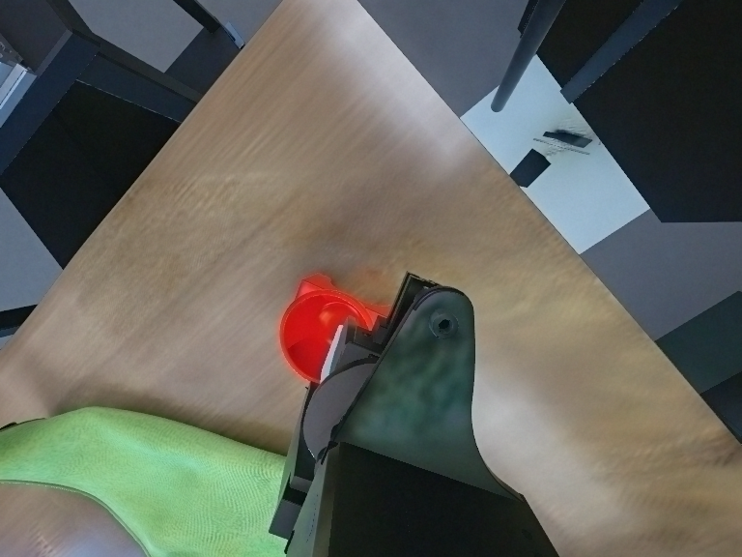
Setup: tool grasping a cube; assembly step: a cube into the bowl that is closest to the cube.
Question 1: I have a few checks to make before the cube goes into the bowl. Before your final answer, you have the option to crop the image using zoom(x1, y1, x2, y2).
zoom(240, 240, 480, 480)
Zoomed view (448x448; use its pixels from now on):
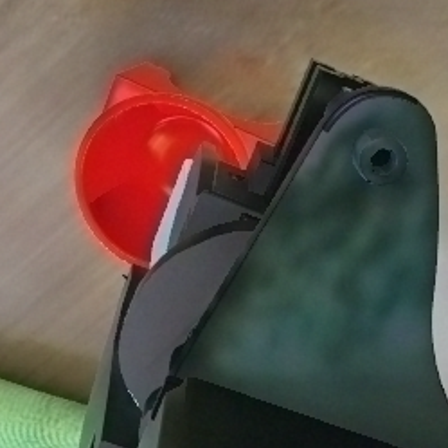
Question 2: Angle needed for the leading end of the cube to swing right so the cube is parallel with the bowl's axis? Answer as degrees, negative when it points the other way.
+15.7
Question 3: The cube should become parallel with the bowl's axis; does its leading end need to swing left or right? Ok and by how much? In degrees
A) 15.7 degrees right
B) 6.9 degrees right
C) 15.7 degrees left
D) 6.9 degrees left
A
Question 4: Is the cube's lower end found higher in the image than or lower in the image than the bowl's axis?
lower
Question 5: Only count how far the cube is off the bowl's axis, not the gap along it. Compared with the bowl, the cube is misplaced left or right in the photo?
Right
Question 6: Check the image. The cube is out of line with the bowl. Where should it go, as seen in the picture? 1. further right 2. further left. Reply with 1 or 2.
2
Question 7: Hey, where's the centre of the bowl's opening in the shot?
[161, 186]
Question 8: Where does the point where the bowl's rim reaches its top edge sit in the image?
[159, 103]
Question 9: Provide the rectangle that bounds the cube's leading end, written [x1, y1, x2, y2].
[152, 156, 281, 274]
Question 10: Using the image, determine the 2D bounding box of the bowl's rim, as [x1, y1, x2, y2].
[82, 104, 243, 265]
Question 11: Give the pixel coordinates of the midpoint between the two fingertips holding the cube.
[222, 246]
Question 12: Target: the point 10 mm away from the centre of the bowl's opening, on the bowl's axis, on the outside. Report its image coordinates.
[147, 200]
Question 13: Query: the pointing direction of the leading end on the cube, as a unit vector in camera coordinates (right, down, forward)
[-0.09, -0.19, 0.98]
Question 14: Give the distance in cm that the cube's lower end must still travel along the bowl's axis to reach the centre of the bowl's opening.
0.83 cm
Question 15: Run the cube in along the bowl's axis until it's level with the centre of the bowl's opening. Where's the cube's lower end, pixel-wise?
[224, 204]
